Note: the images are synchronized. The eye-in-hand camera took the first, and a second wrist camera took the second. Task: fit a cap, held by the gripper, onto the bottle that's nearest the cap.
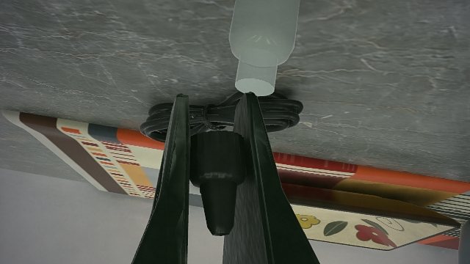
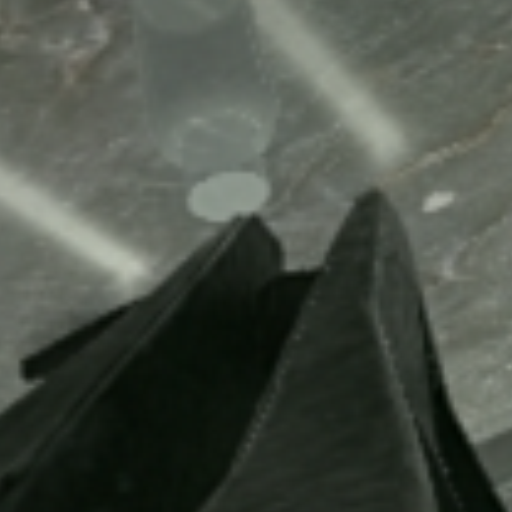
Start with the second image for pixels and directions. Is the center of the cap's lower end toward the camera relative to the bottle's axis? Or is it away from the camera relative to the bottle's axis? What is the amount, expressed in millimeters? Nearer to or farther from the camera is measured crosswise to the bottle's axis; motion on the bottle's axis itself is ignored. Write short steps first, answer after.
The second image: leading end at [315, 290], bottle at [228, 197]
The first image: leading end at [216, 140], bottle at [254, 87]
Let g be the gap along the axis, d the offset away from the second image's camera, and s the offset to the right in the second image
s ≈ 8.8 mm
In the second image it looks 14.3 mm out along the axis: 0.81 g + 0.59 d - 0.02 s = 14.3
In the first image it looks 15.7 mm out along the axis: 0.9 g - 0.37 d - 0.2 s = 15.7
Solving: g = 18.8 mm, d = -1.3 mm
Answer: toward, 1.3 mm
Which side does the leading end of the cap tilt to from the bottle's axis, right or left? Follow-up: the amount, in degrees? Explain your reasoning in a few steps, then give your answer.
Leading end at [315, 290]
10 mm back along its center line: [318, 361]
If it were straight, that would be at [331, 356]
The difference has a component of 13.3 px left
At about 7.8 px/mm, that's 13.3 / 7.8 = 1.7 mm
Its back end leans asin(1.7 / 10) = 10° that way, so its leading end points right
Answer: right, 10°
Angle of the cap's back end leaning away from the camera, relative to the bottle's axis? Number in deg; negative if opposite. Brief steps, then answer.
Leading end at [315, 290]
10 mm back along its center line: [318, 361]
If it were straight, that would be at [331, 356]
The difference has a component of 4.4 px away from the camera
At about 3.49 px/mm, that's 4.4 / 3.49 = 1.3 mm
Its back end leans asin(1.3 / 10) = 7° that way, so its leading end points toward the camera
Answer: 7
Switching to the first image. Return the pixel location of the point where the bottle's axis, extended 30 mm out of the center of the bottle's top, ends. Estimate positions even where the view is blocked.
[239, 186]
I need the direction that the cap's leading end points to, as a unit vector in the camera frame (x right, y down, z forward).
[-0.06, -0.93, 0.36]
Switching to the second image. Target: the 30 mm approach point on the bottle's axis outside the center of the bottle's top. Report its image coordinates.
[266, 382]
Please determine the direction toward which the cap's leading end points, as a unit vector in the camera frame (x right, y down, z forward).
[-0.05, -0.88, 0.47]
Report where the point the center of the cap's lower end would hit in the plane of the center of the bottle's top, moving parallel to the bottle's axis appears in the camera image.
[287, 179]
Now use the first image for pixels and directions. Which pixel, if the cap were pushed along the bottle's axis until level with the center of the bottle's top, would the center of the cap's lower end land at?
[226, 78]
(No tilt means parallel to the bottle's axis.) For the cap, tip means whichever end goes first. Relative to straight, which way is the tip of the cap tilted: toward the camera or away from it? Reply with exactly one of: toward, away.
away
